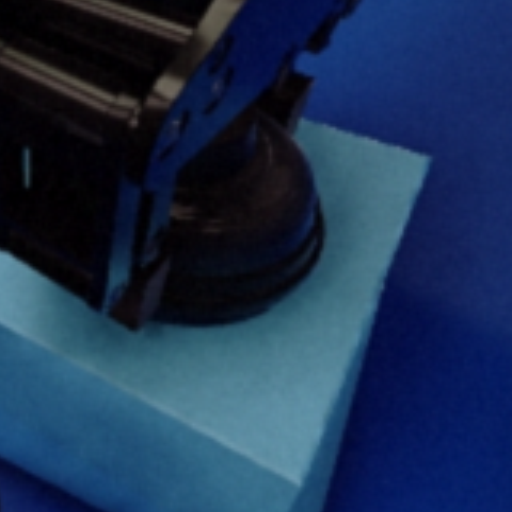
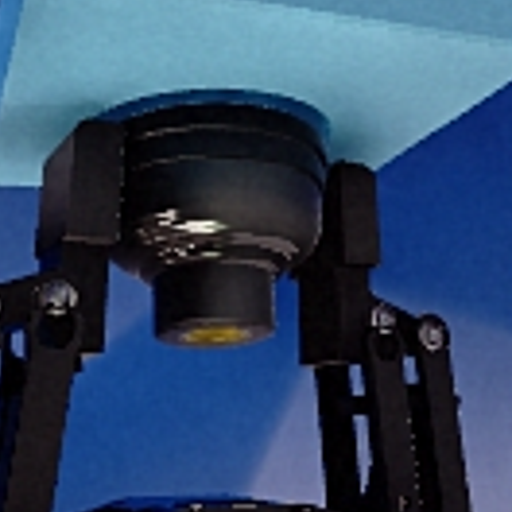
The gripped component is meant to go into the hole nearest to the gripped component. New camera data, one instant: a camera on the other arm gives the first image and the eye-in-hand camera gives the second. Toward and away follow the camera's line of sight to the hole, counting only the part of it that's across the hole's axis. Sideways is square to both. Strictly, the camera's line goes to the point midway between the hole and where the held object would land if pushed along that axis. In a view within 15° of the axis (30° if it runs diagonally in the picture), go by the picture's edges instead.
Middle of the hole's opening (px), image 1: (157, 221)
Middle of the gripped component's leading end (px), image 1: (176, 218)
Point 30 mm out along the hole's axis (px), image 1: (179, 113)
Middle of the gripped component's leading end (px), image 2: (208, 155)
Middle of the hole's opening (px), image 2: (207, 141)
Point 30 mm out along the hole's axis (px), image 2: (214, 318)
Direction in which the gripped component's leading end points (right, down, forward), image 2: [-0.06, -0.88, 0.46]
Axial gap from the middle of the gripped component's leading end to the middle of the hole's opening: 1.7 mm
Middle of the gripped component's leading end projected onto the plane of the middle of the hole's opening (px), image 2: (208, 147)
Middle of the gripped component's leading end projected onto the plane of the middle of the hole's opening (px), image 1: (175, 223)
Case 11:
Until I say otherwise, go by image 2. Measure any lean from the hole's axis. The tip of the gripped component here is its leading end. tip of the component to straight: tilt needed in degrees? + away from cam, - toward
-5°
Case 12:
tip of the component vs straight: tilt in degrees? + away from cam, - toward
+5°
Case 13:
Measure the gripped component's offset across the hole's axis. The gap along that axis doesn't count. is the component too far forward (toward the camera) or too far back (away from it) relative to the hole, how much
too far back, 2.8 mm
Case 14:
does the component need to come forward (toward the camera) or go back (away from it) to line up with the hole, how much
forward, 2.8 mm
